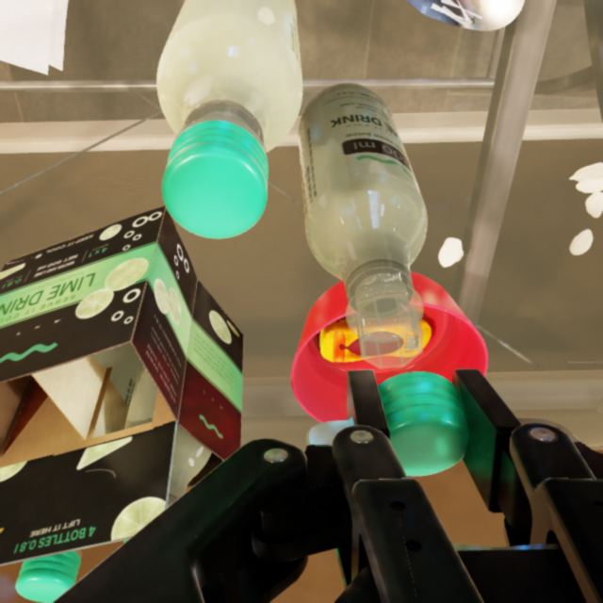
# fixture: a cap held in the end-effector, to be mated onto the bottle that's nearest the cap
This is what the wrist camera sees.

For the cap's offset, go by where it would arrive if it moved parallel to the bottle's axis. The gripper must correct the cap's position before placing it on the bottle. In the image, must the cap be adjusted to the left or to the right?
To the left
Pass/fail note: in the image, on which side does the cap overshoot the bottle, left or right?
Right
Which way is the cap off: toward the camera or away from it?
Away from the camera, 1.5 mm.
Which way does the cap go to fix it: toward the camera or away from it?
Toward the camera, 1.5 mm.
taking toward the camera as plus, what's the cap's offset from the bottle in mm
-1.5 mm
